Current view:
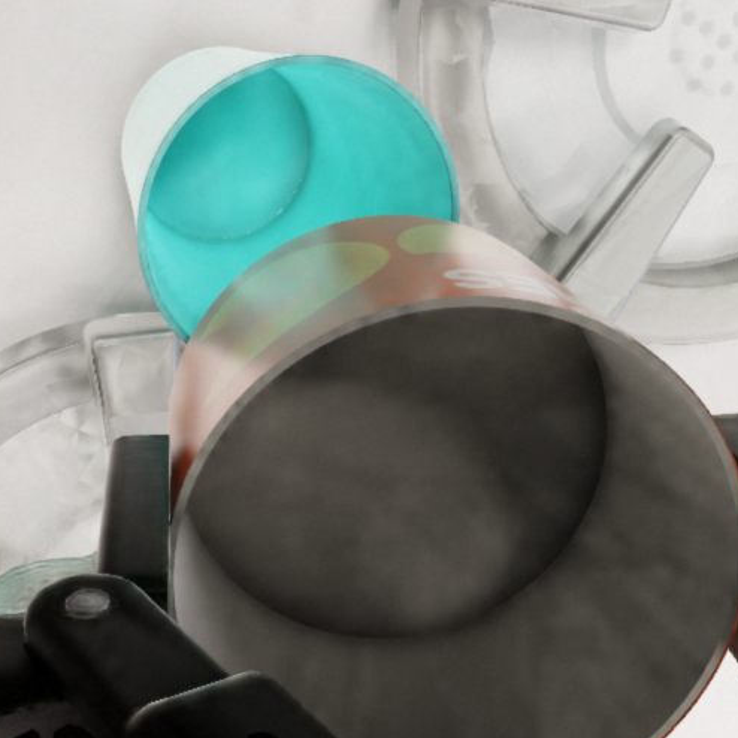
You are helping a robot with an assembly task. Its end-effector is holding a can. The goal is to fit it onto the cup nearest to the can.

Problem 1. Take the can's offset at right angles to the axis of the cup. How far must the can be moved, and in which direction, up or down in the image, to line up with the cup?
30 mm up
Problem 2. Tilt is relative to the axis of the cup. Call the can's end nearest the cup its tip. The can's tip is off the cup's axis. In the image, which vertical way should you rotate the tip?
Up
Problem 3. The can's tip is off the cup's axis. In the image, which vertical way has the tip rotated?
Down
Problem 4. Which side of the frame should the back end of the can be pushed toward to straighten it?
Right
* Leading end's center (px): x=381, y=428
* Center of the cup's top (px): x=301, y=226
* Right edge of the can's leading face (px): x=597, y=427
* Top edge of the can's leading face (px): x=395, y=213
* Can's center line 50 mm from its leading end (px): x=445, y=563
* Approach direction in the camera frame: [-0.13, -0.38, 0.92]
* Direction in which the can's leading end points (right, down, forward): [0.02, -0.32, 0.95]
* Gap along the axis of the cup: 8 mm
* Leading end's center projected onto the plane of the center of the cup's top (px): x=367, y=410
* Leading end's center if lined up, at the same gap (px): x=313, y=239
